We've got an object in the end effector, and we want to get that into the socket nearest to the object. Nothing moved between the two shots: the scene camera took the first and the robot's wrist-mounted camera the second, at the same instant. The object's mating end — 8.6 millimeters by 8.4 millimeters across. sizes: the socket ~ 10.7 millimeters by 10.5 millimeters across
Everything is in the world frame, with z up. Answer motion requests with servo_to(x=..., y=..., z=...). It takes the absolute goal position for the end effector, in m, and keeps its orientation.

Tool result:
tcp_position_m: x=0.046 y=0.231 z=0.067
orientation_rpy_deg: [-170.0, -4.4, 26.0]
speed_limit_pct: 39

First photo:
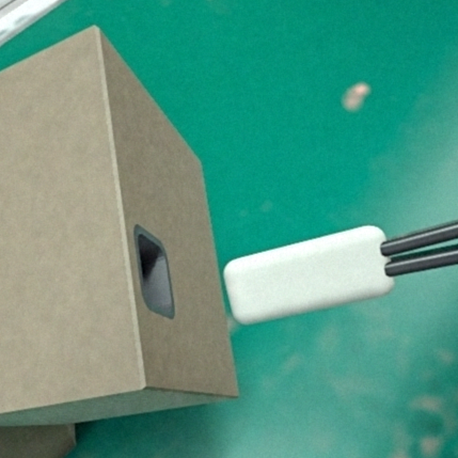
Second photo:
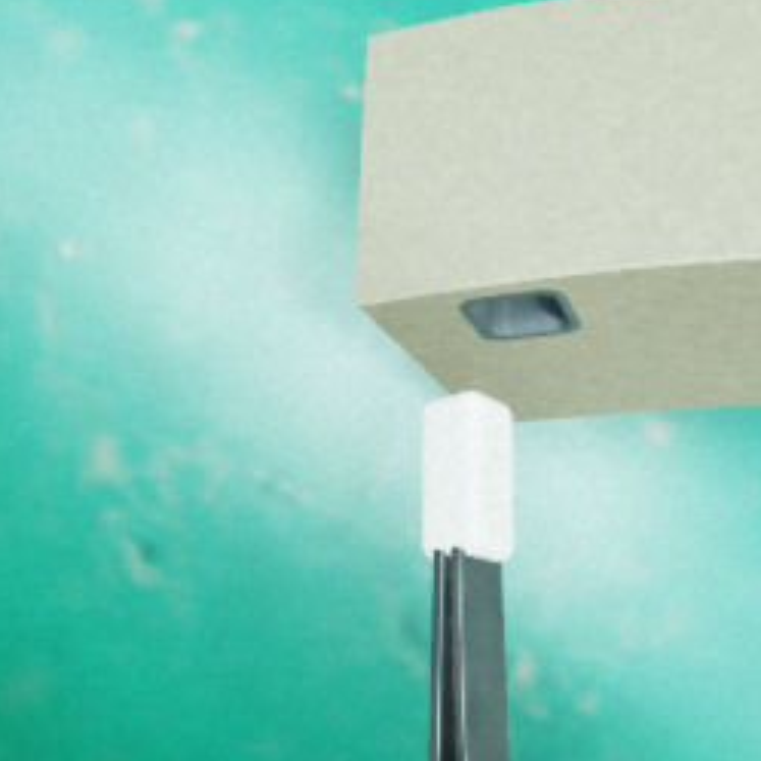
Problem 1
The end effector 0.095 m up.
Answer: servo_to(x=0.046, y=0.231, z=0.162)
